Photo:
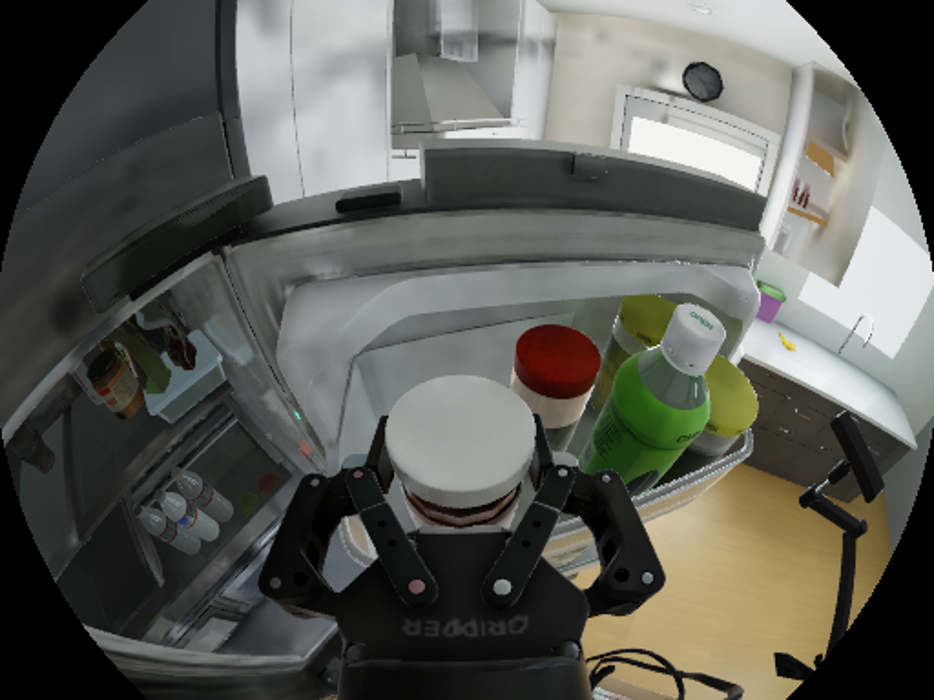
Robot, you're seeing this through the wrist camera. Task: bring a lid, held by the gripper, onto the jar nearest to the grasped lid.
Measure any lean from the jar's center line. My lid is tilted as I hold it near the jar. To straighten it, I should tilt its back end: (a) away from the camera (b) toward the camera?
b
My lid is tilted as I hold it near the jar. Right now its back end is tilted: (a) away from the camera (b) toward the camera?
a
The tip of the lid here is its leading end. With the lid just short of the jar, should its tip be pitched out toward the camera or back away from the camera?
Back away from the camera
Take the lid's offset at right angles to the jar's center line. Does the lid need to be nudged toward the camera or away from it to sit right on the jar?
Toward it
